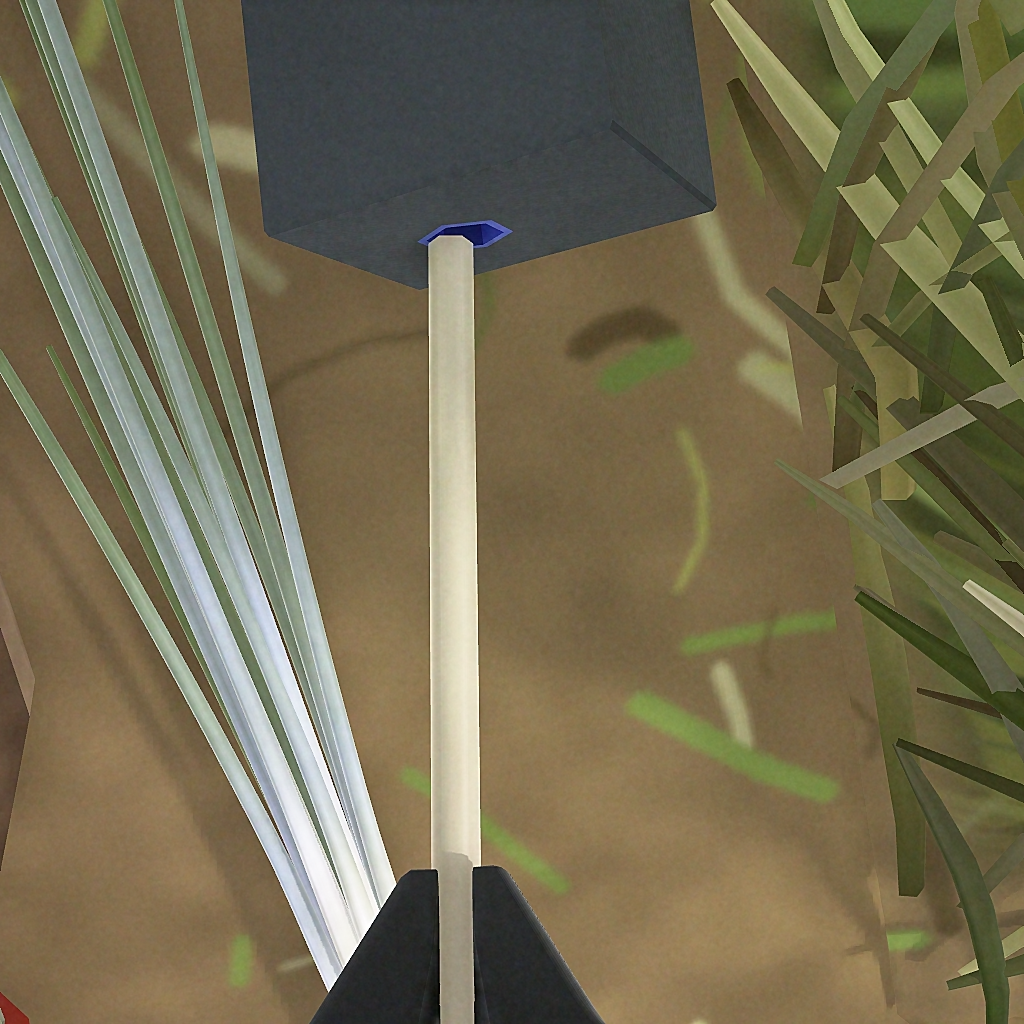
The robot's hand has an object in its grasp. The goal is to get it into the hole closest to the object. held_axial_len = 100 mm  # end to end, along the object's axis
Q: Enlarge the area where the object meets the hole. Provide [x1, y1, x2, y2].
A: [270, 130, 600, 460]
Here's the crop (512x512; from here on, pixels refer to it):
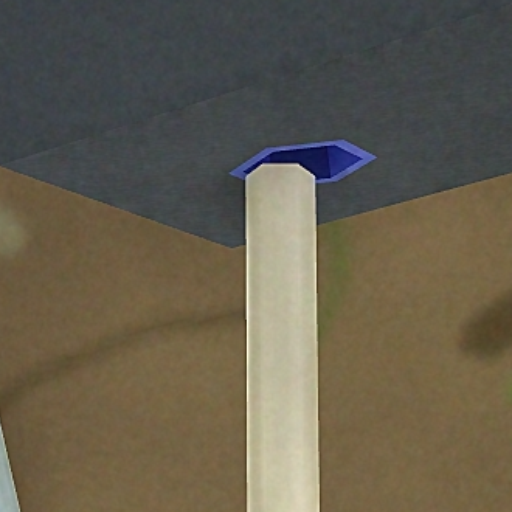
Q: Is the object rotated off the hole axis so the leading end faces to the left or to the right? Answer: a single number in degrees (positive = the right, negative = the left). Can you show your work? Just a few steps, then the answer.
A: Leading end at (280, 176)
20 mm back along its center line: (282, 456)
If it were straight, that would be at (313, 460)
The difference has a component of 29.0 px to the left
At about 14.77 px/mm, that's 29.0 / 14.77 = 2.0 mm
Its tail end leans asin(2.0 / 20) = 6° that way, so its leading end points to the right
Answer: +6
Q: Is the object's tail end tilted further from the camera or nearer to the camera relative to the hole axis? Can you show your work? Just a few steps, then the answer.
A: If it were straight, the object would be seen about 72° from end-on
It's seen about 66° from end-on
Its tail end leans 72 - 66 = 6° nearer to the camera, so its leading end points further from the camera
Answer: nearer
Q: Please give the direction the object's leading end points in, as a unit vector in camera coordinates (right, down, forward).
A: [-0.02, -0.98, 0.19]
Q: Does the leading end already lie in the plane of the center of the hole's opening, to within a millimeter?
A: yes
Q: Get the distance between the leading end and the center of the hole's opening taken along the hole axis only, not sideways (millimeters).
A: 0.6 mm
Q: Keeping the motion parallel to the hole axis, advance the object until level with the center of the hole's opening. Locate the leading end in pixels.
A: (279, 168)
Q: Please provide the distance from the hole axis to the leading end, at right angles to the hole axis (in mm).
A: 1.6 mm
